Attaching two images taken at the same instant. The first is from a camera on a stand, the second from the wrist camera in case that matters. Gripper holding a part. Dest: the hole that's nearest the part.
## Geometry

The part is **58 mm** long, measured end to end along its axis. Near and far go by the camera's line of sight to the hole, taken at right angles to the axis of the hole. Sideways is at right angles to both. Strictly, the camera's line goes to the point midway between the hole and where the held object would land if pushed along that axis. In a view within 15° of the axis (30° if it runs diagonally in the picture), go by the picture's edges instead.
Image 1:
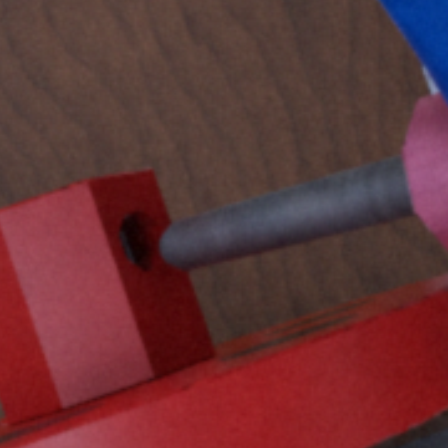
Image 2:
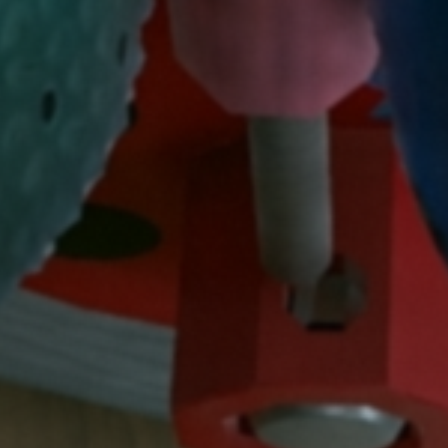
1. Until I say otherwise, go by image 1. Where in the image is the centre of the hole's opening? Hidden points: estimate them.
[143, 240]
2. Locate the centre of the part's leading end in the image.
[169, 249]
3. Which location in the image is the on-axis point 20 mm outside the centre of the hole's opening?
[299, 172]
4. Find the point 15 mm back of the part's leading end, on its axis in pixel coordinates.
[290, 216]
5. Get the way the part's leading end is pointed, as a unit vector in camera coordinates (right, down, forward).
[-0.69, 0.11, 0.72]
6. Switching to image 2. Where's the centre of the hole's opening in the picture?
[325, 291]
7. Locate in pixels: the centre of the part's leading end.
[296, 265]
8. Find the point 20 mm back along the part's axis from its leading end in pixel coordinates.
[287, 121]
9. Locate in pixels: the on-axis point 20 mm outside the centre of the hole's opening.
[324, 178]
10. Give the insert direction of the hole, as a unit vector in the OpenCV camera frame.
[-0.02, 0.51, 0.86]
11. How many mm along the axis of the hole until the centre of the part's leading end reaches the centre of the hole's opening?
1 mm
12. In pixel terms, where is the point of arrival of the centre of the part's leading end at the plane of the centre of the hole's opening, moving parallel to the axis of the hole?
[297, 270]
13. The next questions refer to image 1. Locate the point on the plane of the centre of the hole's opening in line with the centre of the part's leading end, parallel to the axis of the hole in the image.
[163, 251]
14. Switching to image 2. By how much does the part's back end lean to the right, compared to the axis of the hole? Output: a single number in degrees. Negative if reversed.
-0.7
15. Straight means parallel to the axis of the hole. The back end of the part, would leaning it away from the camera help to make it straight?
No
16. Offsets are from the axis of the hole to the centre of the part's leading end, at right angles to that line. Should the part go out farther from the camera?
No
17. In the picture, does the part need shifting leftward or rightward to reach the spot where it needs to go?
It needs shifting rightward.
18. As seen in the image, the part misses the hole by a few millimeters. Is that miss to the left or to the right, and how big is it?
To the left, 2 mm
